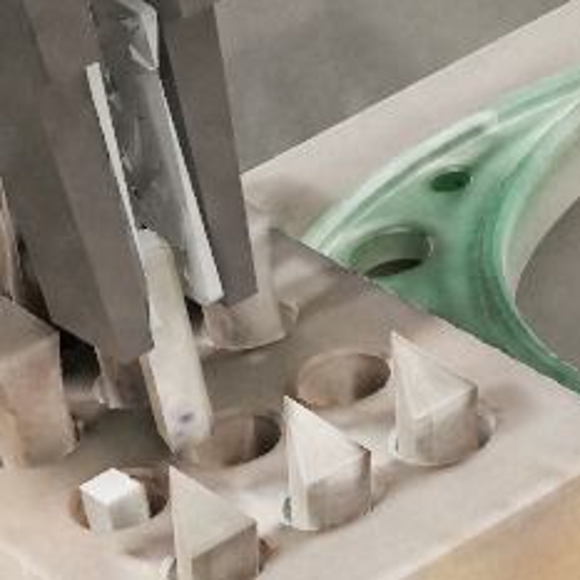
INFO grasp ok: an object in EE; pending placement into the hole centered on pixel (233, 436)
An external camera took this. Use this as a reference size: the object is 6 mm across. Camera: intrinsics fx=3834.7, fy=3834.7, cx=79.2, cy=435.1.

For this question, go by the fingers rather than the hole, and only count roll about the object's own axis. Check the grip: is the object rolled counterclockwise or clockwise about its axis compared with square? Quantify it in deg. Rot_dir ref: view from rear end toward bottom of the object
16° clockwise
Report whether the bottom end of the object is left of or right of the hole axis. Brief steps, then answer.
Bottom at (188, 433), hole at (233, 436)
Gap along the axis ≈ 3.9 mm
Pushed straight in, it lands at (195, 460)
Its miss has a component of 42.7 px left
Scale that way ≈ 8.22 px/mm
Offset = 42.7 / 8.22 = 5.2 mm
So: left
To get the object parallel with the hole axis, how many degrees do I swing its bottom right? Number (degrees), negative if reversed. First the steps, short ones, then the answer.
Bottom at (188, 433)
20 mm back along its center line: (152, 292)
If it were straight, that would be at (153, 294)
The difference has a component of 0.7 px left
At about 8.47 px/mm, that's 0.7 / 8.47 = 0.1 mm
Its rear end leans asin(0.1 / 20) = 0° that way
So: 0
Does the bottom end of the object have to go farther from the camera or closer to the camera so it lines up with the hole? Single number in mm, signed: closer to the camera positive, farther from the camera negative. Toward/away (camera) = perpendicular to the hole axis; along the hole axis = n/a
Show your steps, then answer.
Bottom at (188, 433), hole at (233, 436)
Gap along the axis ≈ 3.9 mm
Pushed straight in, it lands at (195, 460)
Its miss has a component of 13.8 px closer to the camera
Scale that way ≈ 4.36 px/mm
Offset = 13.8 / 4.36 = 3.2 mm
So: -3.2
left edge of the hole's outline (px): (185, 448)
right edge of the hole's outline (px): (281, 424)
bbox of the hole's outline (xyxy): [186, 409, 281, 464]
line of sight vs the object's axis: 60°
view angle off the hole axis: 58°
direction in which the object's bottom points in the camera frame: [0.23, 0.84, 0.50]
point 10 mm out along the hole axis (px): (217, 368)
